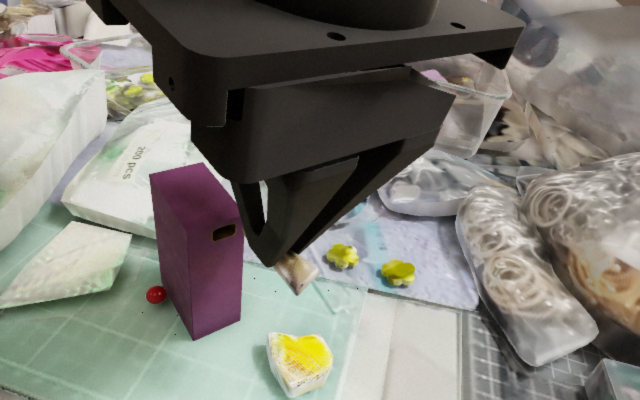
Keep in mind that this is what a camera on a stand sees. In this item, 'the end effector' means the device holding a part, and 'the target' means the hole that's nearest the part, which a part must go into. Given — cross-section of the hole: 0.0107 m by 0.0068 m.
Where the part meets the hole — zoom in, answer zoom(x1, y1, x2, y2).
zoom(190, 180, 290, 280)
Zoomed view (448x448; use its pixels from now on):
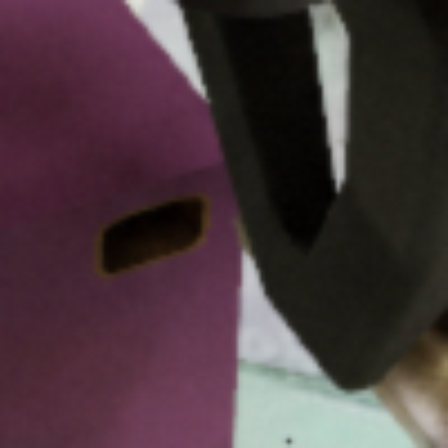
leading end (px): (255, 213)
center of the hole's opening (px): (153, 234)
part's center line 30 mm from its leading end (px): (440, 381)
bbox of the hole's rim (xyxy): [102, 198, 204, 272]
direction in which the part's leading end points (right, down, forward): [-0.64, -0.45, 0.63]

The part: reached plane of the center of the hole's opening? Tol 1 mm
no
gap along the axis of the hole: 5 mm
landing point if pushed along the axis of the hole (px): (231, 184)

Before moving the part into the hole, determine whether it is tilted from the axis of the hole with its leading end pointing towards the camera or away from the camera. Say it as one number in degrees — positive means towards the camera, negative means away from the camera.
-3.8

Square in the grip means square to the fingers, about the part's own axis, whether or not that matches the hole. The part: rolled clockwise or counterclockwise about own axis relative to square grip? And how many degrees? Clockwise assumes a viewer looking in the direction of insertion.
counterclockwise, 13.7°

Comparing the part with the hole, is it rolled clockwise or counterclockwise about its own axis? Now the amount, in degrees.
counterclockwise, 12.8°

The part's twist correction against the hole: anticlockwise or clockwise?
The twist correction is clockwise.

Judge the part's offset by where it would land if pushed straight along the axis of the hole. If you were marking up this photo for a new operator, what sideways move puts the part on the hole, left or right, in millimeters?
Left, 9 mm
